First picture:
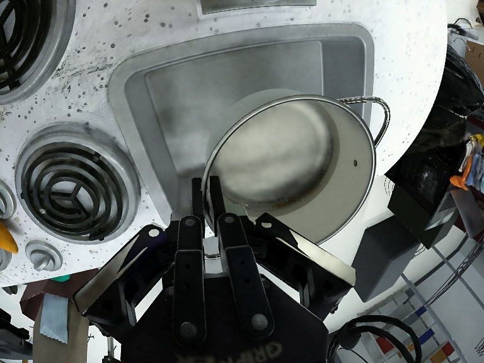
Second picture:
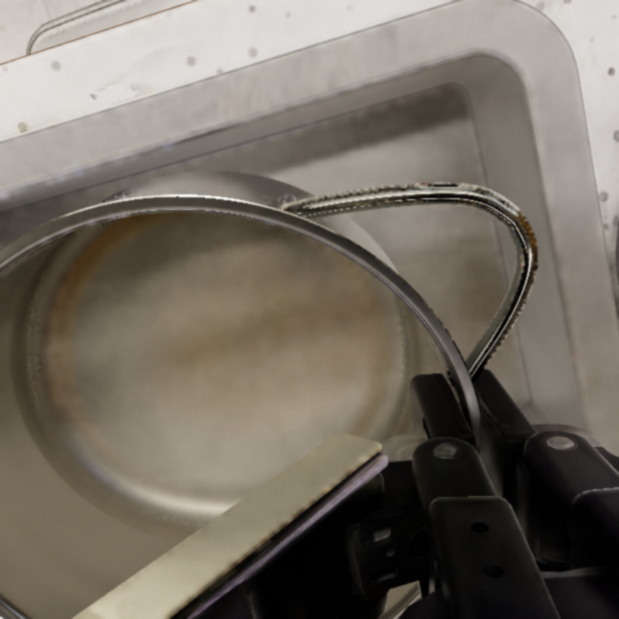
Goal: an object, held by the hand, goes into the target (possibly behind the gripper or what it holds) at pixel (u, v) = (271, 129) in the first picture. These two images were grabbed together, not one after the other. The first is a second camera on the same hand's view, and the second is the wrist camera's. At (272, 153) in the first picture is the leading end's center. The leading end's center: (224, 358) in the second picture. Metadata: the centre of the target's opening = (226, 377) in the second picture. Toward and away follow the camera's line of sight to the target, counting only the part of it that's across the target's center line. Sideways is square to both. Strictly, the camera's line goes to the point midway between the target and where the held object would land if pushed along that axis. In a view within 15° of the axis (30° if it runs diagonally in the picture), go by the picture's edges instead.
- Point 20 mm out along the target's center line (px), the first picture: (280, 138)
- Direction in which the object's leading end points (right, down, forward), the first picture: [-0.18, -0.51, 0.84]
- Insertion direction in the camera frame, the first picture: [-0.28, -0.55, 0.79]
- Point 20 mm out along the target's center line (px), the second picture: (212, 404)
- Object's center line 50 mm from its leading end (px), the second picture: (204, 449)
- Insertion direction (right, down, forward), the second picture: [0.10, -0.32, 0.94]
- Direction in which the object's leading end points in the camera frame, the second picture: [-0.02, -0.38, 0.93]
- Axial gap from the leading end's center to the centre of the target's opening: 19.4 mm
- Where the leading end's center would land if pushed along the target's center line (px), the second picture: (237, 335)
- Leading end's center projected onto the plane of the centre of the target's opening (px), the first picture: (264, 144)
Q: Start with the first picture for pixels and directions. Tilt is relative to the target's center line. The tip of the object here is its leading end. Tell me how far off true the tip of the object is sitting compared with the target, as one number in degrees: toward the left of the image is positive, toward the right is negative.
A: -2°
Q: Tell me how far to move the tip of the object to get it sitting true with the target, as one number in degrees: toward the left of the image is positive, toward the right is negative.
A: 2°
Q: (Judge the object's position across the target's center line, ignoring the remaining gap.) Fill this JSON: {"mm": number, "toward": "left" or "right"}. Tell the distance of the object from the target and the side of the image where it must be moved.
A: {"mm": 14.5, "toward": "right"}
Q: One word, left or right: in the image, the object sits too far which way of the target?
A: left
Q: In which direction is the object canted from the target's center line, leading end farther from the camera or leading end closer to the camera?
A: Farther
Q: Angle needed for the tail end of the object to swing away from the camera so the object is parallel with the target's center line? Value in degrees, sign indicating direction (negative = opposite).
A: 7
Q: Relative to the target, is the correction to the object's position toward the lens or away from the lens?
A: Toward the lens
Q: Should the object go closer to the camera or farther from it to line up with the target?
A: Closer
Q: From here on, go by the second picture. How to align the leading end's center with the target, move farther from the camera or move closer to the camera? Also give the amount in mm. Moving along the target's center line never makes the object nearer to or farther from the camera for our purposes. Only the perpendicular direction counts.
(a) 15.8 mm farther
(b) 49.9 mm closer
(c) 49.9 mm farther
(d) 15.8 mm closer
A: a
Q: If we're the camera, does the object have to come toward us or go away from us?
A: away from us
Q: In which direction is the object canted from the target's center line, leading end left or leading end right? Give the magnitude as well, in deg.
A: Left, 7°
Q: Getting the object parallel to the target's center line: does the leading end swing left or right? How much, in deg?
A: Right, 7°
